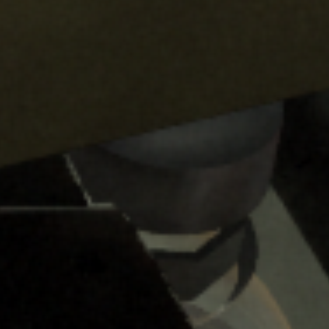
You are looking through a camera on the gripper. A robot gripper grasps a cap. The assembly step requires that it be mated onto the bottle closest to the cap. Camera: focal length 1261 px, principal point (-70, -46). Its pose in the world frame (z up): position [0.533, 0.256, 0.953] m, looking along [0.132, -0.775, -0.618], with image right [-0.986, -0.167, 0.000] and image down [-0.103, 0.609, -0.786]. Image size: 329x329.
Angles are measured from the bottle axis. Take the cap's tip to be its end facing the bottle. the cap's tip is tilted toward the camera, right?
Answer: yes
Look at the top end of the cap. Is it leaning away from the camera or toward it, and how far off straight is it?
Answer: Away from the camera, 4 degrees
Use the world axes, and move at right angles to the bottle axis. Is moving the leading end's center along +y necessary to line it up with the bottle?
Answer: yes
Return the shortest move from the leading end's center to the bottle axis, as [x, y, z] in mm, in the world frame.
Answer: [0.1, 5.2, 0.0]
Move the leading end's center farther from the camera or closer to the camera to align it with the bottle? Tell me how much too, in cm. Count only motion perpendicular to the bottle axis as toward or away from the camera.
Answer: 0.5 cm closer
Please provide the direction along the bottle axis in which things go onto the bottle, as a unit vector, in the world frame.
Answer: [0.00, 0.00, -1.00]
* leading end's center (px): (160, 156)
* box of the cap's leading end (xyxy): [52, 86, 270, 236]
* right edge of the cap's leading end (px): (271, 176)
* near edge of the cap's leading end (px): (147, 234)
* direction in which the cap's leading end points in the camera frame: [0.00, 0.83, 0.56]
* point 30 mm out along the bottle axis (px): (187, 10)
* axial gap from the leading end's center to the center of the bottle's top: 0.1 cm
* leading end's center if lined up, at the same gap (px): (158, 186)
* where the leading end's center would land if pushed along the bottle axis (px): (159, 161)
